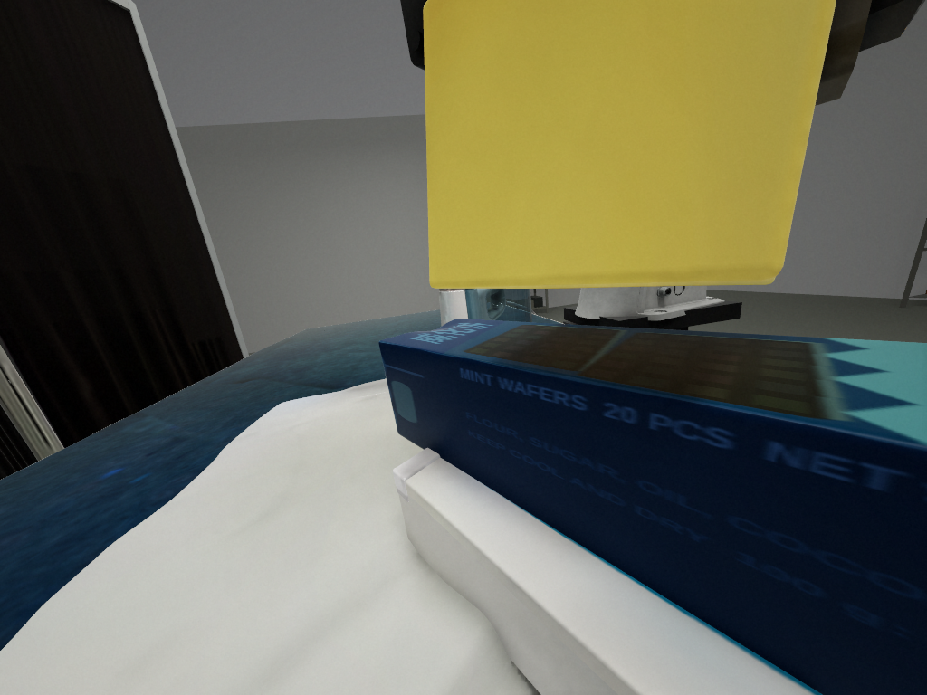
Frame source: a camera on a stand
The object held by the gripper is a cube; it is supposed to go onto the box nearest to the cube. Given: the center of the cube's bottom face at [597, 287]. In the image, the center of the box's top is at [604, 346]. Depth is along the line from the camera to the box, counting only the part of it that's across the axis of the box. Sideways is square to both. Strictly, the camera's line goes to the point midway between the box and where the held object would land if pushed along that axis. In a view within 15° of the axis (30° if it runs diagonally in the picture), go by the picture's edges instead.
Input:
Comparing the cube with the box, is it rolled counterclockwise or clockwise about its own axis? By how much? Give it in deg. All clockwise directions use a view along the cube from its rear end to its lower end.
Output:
Clockwise, 1°
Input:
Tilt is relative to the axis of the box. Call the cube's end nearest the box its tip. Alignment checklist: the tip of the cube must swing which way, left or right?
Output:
right
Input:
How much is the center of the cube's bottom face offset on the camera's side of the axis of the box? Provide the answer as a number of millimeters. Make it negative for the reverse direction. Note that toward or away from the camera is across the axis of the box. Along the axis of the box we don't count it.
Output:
-0.4
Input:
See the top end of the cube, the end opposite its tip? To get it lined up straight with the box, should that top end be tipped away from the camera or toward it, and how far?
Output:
Toward the camera, 7 degrees.
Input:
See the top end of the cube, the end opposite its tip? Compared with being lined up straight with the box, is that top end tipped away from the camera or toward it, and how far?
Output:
Away from the camera, 7 degrees.
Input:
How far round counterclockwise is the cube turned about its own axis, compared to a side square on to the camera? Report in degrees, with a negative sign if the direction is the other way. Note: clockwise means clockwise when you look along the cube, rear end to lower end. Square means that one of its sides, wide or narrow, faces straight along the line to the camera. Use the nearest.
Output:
-22
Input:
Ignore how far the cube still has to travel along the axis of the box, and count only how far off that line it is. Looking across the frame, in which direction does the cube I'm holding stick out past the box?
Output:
To the left.
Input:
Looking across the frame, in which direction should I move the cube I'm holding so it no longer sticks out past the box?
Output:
To the right.
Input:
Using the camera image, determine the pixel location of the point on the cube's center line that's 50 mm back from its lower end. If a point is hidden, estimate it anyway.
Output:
[612, 88]
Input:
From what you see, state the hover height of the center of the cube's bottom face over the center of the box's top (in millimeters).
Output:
17.9 mm
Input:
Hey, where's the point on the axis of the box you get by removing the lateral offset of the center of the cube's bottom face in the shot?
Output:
[605, 286]
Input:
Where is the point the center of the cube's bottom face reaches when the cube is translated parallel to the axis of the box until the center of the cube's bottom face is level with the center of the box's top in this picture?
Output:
[596, 345]
